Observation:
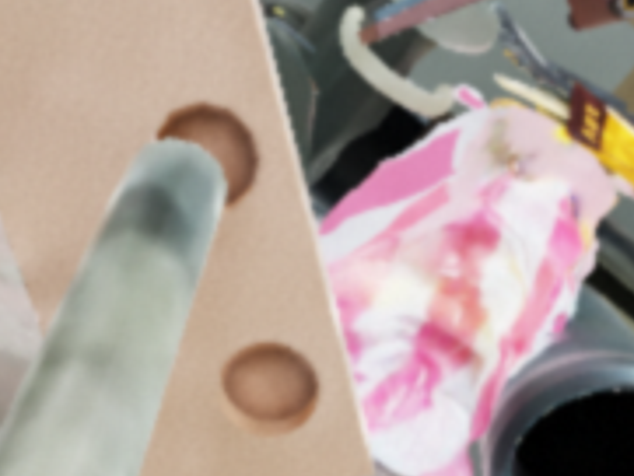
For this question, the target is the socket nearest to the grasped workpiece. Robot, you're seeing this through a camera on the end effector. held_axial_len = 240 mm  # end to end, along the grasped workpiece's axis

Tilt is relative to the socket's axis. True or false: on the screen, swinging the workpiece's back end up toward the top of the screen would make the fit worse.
False
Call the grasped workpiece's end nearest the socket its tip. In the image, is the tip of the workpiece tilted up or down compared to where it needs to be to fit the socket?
up
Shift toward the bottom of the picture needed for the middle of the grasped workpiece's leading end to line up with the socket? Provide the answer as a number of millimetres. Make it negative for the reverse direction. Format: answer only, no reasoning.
-0.9
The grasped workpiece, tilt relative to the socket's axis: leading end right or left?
right
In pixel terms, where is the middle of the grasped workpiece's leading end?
(178, 181)
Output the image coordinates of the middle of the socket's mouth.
(201, 161)
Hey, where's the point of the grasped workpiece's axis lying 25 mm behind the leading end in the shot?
(154, 236)
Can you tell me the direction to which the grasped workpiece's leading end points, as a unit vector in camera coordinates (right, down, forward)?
[0.26, -0.71, 0.66]
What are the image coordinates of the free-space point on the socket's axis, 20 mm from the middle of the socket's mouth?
(193, 171)
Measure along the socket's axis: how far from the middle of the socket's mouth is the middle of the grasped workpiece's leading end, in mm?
Can't tell exactly from nearly end-on: about 23 to 53 mm. A look from the side would help.
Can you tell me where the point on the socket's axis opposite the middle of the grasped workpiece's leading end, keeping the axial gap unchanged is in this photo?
(188, 178)
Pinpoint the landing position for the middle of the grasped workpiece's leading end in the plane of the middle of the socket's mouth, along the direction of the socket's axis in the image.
(192, 164)
